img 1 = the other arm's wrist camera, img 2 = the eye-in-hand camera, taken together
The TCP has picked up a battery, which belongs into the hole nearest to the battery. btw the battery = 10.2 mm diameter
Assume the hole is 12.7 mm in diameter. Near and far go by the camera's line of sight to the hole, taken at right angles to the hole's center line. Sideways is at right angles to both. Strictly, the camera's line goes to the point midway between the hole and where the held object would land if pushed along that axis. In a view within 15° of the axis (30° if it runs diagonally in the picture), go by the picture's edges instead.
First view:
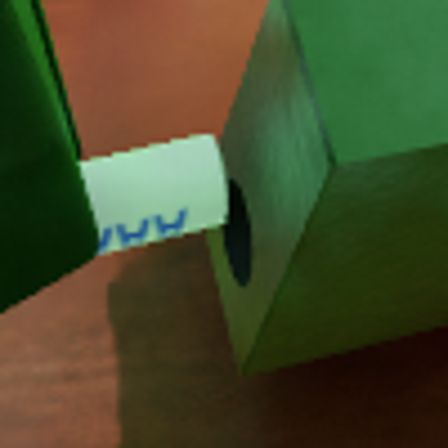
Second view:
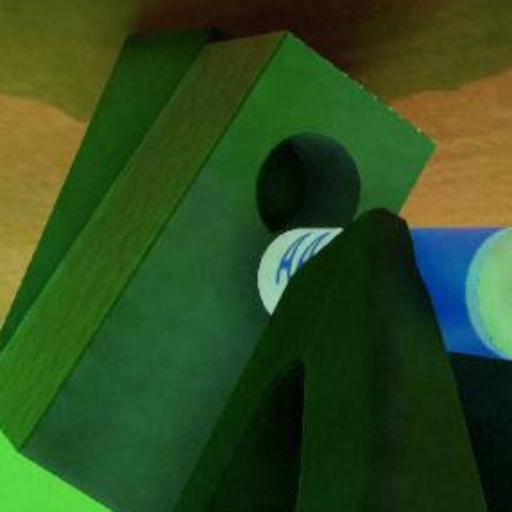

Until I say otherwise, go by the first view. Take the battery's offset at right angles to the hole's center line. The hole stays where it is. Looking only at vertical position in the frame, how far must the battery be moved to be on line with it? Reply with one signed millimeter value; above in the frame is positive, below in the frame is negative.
-6.5 mm
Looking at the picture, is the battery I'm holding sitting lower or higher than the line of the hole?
higher
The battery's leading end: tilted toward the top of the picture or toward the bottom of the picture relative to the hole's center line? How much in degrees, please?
up, 2 deg
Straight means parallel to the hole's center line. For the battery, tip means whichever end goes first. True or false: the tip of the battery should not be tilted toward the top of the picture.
True
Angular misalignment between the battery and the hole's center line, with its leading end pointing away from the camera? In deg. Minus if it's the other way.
-5
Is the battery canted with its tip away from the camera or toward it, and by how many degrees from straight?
Tip toward the camera, 5°
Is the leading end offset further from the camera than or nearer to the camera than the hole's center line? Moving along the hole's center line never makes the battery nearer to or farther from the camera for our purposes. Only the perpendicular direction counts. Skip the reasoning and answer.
nearer
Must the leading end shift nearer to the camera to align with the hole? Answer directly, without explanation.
no
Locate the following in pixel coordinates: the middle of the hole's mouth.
[236, 232]
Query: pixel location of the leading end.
[219, 177]
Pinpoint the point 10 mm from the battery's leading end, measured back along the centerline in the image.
[135, 197]
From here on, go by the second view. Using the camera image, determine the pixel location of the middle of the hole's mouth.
[309, 190]
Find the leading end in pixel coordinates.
[299, 277]
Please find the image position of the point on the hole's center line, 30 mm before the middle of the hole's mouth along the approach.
[433, 206]
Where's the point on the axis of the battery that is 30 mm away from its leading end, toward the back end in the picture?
[442, 287]
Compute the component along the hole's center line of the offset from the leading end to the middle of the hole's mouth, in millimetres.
3.0 mm
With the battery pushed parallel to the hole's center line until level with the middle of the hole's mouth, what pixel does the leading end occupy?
[289, 274]
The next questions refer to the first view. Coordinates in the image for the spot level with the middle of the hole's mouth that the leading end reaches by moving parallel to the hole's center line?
[243, 172]
